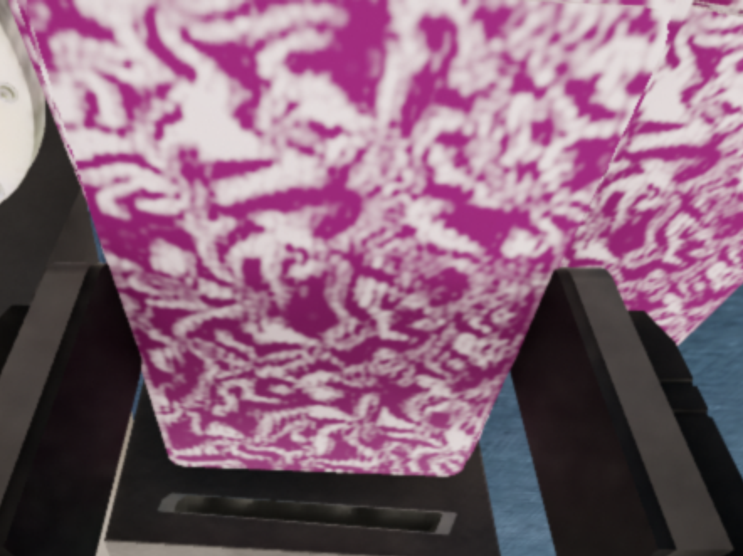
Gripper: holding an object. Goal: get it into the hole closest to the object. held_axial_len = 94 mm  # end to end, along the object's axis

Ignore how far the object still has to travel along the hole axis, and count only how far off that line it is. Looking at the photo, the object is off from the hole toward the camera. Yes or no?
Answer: No
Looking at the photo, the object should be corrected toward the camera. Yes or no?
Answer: Yes
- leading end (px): [324, 466]
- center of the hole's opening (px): [313, 514]
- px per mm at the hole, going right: 4.5
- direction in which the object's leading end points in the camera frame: [-0.01, 0.67, 0.75]
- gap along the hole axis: 19 mm
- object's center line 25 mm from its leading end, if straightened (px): [347, 400]
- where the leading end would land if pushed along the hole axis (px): [311, 503]
